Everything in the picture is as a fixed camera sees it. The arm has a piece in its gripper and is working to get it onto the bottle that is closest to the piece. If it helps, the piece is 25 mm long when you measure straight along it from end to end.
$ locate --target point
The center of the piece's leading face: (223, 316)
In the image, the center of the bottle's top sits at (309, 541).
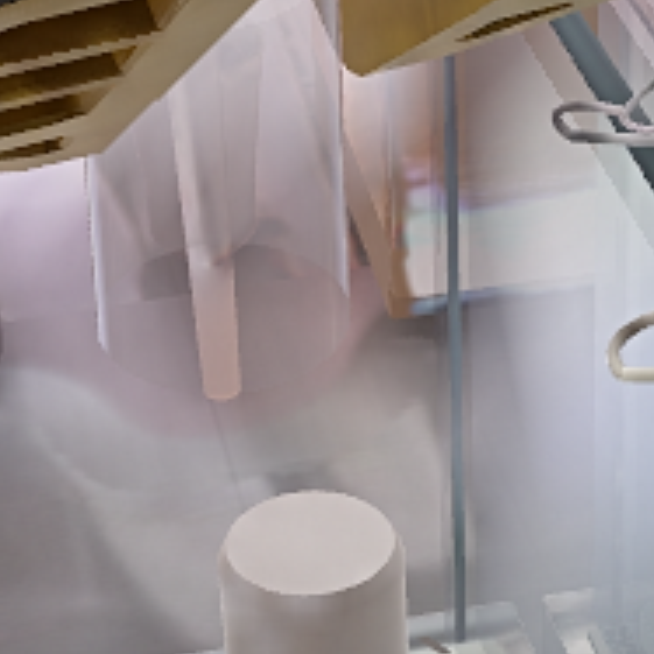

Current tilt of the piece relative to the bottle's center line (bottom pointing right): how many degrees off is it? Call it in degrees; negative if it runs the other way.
-1
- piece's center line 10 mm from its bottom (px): (216, 186)
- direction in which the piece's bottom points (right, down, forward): [0.06, 0.79, 0.61]
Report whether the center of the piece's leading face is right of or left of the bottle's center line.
left
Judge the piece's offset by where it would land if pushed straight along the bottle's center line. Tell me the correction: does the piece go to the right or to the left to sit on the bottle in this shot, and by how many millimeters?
To the right, 4.6 millimeters
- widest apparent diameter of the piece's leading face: 254 px
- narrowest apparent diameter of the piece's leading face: 151 px
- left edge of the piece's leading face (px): (96, 323)
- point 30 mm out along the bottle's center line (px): (284, 156)
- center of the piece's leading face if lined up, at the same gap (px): (294, 317)
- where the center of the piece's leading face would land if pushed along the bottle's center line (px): (242, 539)
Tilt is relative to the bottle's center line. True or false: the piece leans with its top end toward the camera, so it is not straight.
True
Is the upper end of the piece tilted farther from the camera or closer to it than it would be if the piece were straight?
closer
